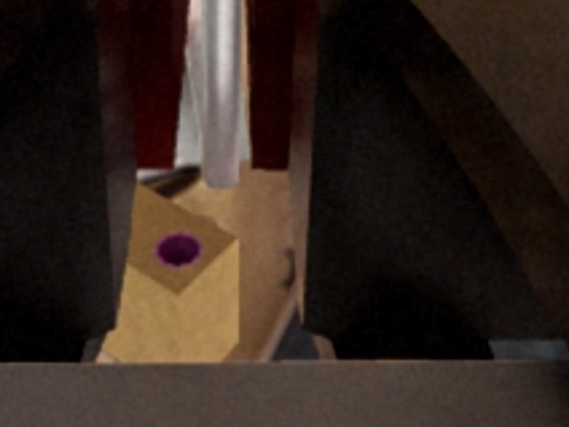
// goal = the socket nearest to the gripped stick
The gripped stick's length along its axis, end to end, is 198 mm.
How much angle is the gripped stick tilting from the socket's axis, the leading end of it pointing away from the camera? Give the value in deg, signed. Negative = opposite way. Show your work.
If it were straight, the gripped stick would be seen about 51° from end-on
It's seen about 47° from end-on
Its back end leans 51 - 47 = 4° nearer to the camera, so its leading end points further from the camera
=> 4
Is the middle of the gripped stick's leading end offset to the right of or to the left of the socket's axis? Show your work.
Leading end at (220, 177), socket at (178, 249)
Gap along the axis ≈ 17.6 mm
Pushed straight in, it lands at (221, 248)
Its miss has a component of 42.5 px to the right
Scale that way ≈ 5.11 px/mm
Offset = 42.5 / 5.11 = 8.3 mm
=> right
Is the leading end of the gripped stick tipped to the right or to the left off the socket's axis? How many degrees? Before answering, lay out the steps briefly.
Leading end at (220, 177)
30 mm back along its center line: (221, 43)
If it were straight, that would be at (219, 38)
The difference has a component of 1.8 px to the right
At about 5.84 px/mm, that's 1.8 / 5.84 = 0.3 mm
Its back end leans asin(0.3 / 30) = 1° that way, so its leading end points to the left
=> 1° left
